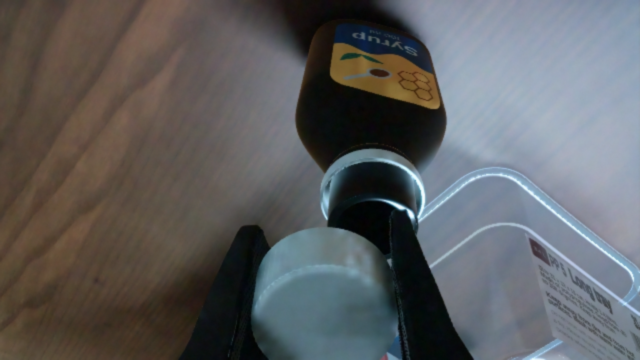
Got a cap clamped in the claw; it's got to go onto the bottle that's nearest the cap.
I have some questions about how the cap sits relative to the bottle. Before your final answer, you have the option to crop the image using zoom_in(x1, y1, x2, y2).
zoom_in(170, 20, 460, 310)
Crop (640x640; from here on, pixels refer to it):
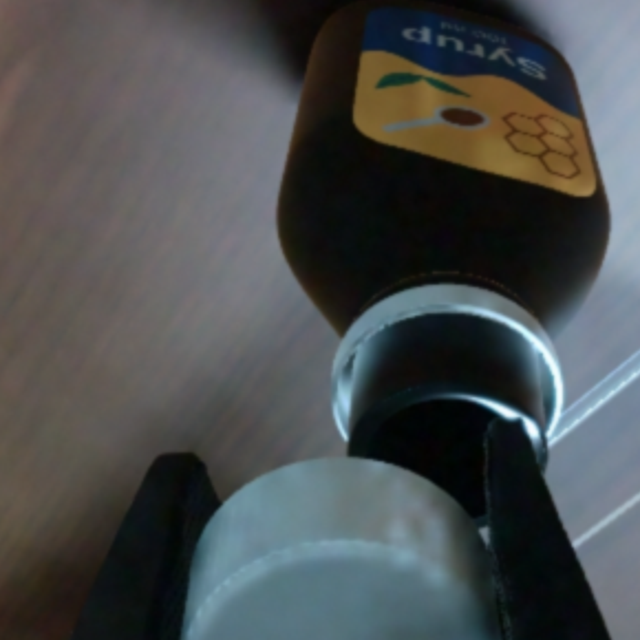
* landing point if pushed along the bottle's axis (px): (354, 409)
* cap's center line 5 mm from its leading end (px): (341, 618)
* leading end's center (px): (341, 587)
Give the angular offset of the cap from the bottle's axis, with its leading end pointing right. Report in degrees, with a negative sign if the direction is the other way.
-3
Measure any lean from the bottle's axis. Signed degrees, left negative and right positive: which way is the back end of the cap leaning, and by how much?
+3°
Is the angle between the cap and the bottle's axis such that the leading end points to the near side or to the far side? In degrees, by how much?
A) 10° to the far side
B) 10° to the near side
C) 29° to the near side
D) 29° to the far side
A
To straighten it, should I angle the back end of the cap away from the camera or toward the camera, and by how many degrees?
Away from the camera, 10 degrees
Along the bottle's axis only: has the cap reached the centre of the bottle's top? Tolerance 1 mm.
no
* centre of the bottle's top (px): (446, 462)
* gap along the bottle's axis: 29 mm
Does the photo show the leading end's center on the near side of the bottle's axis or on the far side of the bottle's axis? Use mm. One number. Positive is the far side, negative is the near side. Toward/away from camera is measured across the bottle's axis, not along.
-8
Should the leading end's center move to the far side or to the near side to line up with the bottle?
far side
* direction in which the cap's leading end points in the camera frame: [0.01, -0.43, 0.90]
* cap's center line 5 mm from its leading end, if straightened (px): (338, 624)
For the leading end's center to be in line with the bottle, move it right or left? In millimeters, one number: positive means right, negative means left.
11
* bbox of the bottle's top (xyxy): [345, 382, 548, 536]
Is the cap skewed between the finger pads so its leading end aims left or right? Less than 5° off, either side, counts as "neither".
neither
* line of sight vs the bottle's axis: 40°
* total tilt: 11°
